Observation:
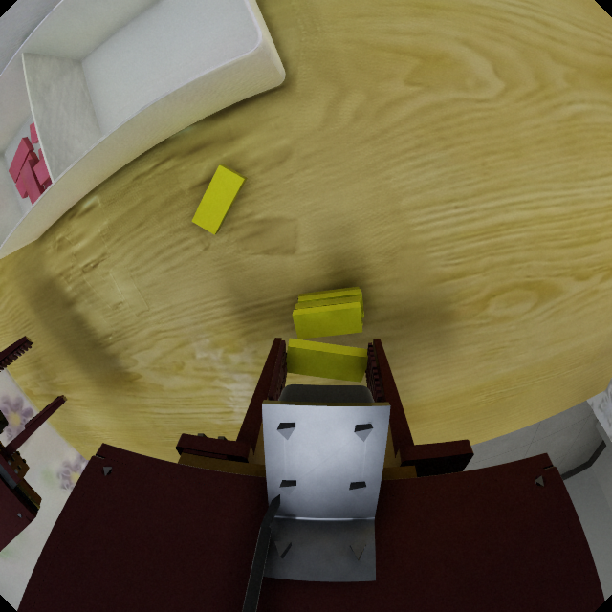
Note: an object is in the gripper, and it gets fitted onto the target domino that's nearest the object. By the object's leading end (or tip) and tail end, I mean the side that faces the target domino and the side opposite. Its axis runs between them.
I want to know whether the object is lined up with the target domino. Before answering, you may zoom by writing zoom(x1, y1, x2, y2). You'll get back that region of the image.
zoom(260, 290, 400, 430)
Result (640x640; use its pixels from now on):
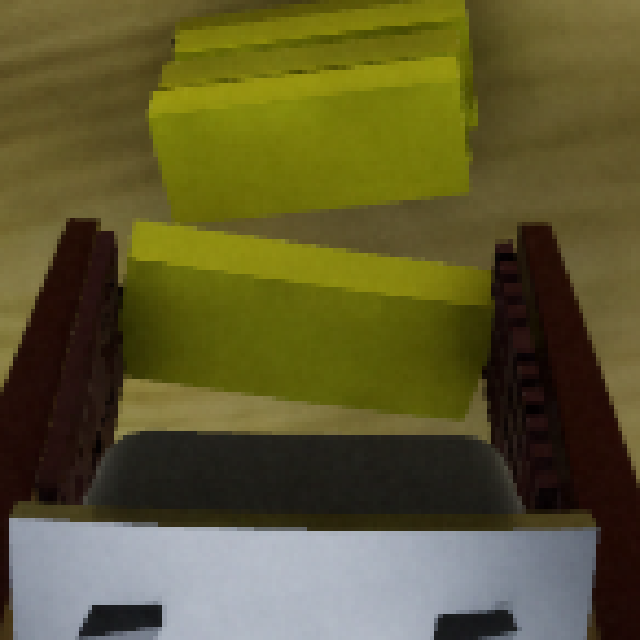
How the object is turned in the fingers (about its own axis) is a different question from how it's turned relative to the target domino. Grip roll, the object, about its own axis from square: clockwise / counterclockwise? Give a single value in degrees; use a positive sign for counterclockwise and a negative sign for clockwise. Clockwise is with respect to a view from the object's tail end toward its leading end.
-9
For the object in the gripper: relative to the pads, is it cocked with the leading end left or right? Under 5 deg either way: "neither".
neither
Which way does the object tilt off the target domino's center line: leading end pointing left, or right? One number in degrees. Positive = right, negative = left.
0
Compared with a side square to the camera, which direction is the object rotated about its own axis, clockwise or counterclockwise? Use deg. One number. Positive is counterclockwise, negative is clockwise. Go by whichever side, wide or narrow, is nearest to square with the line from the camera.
-9
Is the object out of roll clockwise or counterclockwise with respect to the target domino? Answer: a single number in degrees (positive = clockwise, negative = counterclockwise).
18
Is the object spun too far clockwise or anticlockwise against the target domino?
clockwise
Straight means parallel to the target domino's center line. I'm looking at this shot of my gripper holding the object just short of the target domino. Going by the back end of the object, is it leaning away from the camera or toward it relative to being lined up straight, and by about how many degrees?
Away from the camera, 2°
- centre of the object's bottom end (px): [305, 305]
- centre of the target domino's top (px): [311, 156]
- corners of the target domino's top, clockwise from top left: [144, 114], [460, 77], [472, 195], [172, 228]
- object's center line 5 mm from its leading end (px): [305, 332]
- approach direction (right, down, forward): [0.08, -0.50, 0.87]
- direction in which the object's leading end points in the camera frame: [0.07, -0.53, 0.85]
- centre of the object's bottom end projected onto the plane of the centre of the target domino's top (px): [310, 158]
